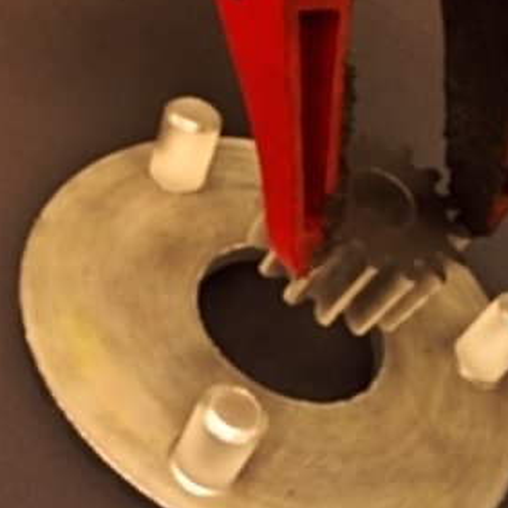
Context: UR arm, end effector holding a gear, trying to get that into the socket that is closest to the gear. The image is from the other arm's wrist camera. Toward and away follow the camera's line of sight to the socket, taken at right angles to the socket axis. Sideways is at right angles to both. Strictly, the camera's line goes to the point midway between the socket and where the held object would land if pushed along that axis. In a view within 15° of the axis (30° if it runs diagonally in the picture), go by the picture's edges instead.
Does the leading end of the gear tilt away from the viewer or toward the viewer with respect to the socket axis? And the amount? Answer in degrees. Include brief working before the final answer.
Leading end at [334, 255]
20 mm back along its center line: [371, 209]
If it were straight, that would be at [366, 201]
The difference has a component of 4.2 px toward the viewer
At about 2.7 px/mm, that's 4.2 / 2.7 = 1.6 mm
Its top leans asin(1.6 / 20) = 5° that way, so its leading end points away from the viewer
Answer: Away, 5°

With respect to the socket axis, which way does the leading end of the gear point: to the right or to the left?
Left

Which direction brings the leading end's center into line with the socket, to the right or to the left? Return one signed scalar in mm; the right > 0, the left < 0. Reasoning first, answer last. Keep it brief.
Leading end at [334, 255], socket at [294, 318]
Gap along the axis ≈ 27.9 mm
Pushed straight in, it lands at [295, 319]
Its miss has a component of 2.1 px to the right
Scale that way ≈ 4.05 px/mm
Offset = 2.1 / 4.05 = 0.5 mm
Answer: -0.5

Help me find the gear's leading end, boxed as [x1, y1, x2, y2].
[246, 183, 415, 335]
